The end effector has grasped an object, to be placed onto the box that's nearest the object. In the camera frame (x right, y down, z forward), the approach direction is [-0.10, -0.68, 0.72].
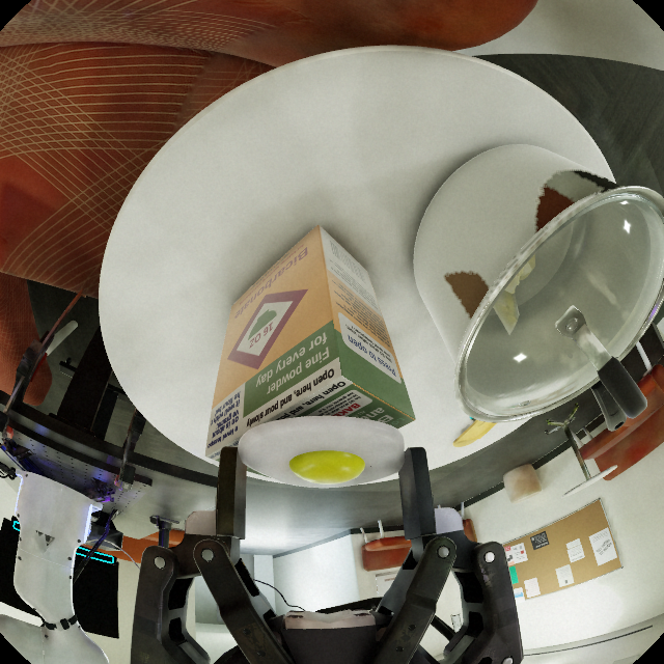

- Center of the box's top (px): (301, 445)
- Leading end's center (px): (326, 455)
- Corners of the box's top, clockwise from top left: (202, 457), (342, 374), (417, 420), (279, 482)
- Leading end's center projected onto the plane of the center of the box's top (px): (324, 438)
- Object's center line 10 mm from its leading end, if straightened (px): (328, 476)
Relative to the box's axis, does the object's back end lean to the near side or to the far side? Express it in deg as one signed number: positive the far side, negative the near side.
0
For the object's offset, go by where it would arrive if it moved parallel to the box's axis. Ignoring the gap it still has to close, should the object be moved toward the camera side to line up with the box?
No
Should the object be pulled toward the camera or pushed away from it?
pushed
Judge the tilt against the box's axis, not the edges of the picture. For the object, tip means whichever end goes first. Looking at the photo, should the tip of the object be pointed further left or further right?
It should be pointed further left.
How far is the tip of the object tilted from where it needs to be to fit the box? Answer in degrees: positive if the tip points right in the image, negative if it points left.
+4°
